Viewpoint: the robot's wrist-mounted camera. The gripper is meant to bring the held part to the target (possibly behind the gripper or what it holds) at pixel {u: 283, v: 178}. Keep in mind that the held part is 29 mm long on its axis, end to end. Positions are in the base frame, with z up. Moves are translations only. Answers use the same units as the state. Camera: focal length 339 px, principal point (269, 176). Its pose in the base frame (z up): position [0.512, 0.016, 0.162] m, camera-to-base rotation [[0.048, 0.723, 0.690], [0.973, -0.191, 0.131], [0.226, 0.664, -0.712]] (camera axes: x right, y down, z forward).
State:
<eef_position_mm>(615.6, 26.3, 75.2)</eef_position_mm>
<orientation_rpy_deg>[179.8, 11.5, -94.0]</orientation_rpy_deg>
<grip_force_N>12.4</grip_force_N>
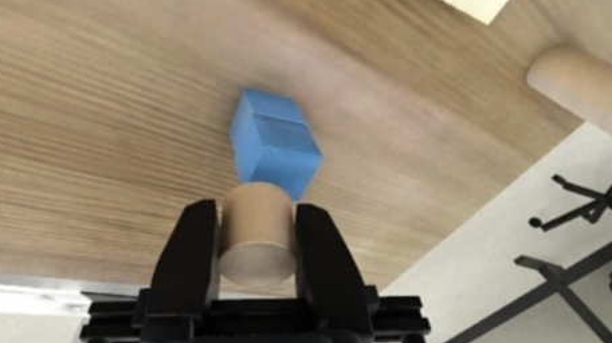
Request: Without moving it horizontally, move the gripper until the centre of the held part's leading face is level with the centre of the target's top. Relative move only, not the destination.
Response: (0.0, 0.0, -11.7)

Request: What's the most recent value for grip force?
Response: 12.4 N

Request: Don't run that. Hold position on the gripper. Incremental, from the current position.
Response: (0.0, 0.0, 0.0)
